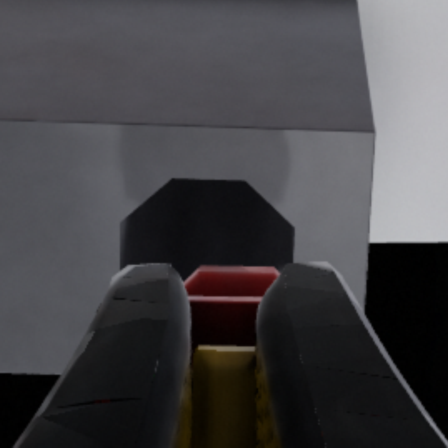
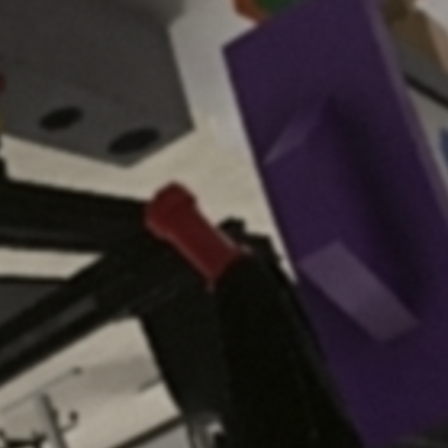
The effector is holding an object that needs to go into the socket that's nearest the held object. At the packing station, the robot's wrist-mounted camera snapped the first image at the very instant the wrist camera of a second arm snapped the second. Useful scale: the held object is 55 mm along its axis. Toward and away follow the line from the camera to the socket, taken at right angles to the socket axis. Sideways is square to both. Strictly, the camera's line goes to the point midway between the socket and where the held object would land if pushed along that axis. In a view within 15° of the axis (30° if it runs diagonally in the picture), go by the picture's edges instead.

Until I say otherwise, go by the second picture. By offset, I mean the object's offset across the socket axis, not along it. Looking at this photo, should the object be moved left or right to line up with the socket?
It should be moved left.
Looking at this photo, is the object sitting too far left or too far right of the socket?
It's sitting too far right.
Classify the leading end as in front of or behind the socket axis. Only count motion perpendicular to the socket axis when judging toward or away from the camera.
behind
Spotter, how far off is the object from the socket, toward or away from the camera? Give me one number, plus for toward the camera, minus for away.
-2.3 mm
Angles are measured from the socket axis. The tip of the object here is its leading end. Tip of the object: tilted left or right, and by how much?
Left by 24°
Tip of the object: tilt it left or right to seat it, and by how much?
Right by 24°
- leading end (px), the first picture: (235, 355)
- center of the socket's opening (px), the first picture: (206, 256)
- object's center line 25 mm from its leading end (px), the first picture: (231, 392)
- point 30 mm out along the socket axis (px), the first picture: (193, 409)
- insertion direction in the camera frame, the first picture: [-0.01, -0.32, 0.95]
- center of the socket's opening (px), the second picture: (134, 141)
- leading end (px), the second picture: (163, 201)
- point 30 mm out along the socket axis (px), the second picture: (157, 218)
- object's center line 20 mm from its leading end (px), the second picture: (197, 237)
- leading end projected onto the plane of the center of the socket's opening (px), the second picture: (145, 140)
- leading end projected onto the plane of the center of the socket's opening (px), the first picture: (240, 239)
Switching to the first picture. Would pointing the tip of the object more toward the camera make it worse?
No
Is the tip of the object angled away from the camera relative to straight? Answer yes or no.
yes
